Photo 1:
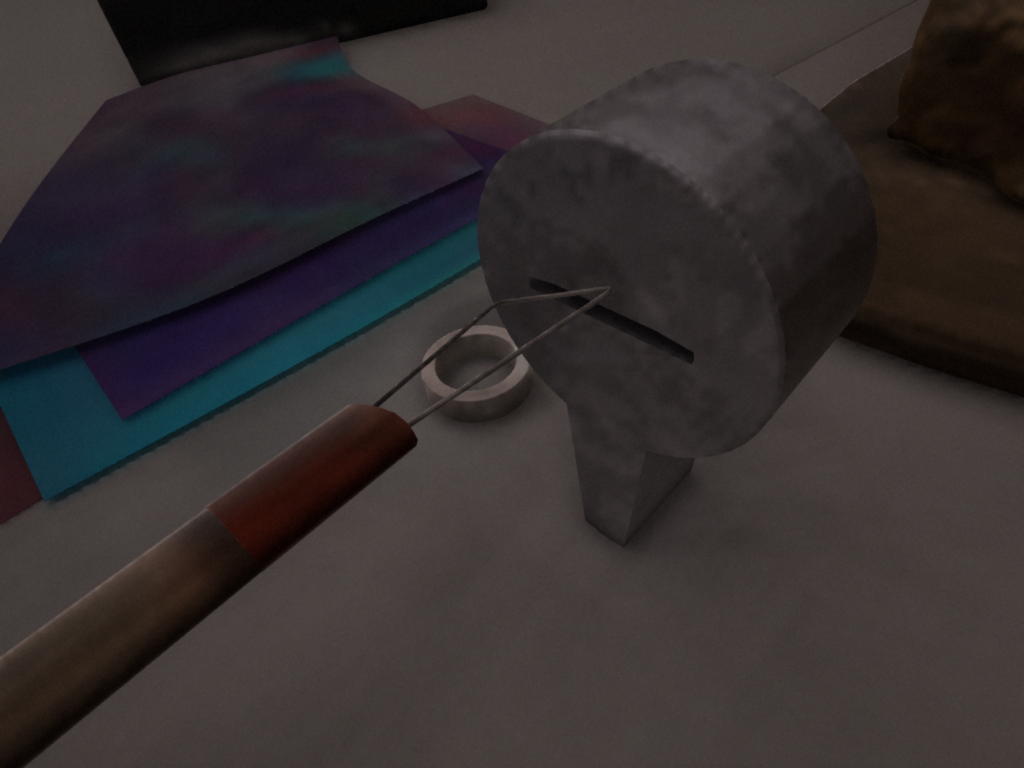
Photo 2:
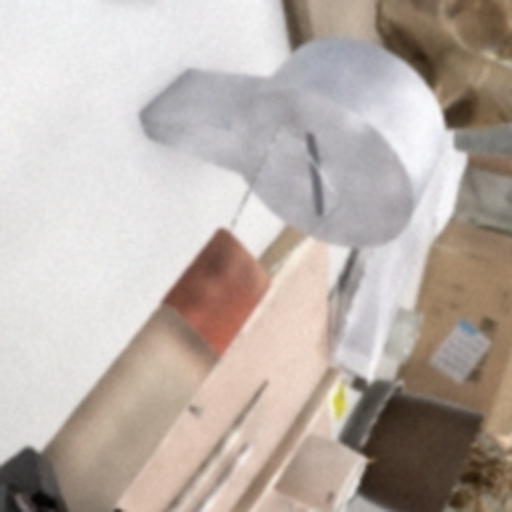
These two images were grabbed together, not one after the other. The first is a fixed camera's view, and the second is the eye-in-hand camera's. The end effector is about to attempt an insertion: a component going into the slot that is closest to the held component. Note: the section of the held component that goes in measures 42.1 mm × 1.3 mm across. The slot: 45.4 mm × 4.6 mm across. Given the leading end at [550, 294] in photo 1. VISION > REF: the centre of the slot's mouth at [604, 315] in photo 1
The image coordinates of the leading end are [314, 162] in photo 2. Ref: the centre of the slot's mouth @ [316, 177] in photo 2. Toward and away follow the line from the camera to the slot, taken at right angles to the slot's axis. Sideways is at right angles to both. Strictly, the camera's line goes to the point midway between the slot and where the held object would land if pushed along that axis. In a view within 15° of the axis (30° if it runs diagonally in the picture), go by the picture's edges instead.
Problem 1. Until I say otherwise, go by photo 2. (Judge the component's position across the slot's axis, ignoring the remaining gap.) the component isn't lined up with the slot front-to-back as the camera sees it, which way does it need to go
back, away from the camera
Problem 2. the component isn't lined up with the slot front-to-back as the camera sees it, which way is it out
forward, toward the camera
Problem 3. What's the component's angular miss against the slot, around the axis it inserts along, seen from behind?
29 degrees counterclockwise
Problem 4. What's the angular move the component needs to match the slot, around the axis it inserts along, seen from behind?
29 degrees clockwise
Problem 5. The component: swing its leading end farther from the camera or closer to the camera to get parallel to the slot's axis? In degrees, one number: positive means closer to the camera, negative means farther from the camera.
-1
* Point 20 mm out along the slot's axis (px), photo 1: [545, 364]
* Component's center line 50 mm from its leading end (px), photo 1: [380, 427]
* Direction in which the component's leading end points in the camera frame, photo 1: [0.67, -0.57, 0.47]
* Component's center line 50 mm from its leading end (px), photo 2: [244, 260]
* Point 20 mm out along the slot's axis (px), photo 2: [291, 211]
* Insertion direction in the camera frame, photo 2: [0.51, -0.60, 0.62]
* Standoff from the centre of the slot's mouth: 4 mm
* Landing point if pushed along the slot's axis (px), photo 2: [319, 155]
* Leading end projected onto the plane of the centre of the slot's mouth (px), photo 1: [561, 286]
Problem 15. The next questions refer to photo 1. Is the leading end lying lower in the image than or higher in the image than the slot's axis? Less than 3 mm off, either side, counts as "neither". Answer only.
Higher
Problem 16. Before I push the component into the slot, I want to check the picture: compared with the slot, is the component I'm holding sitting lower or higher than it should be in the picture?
higher
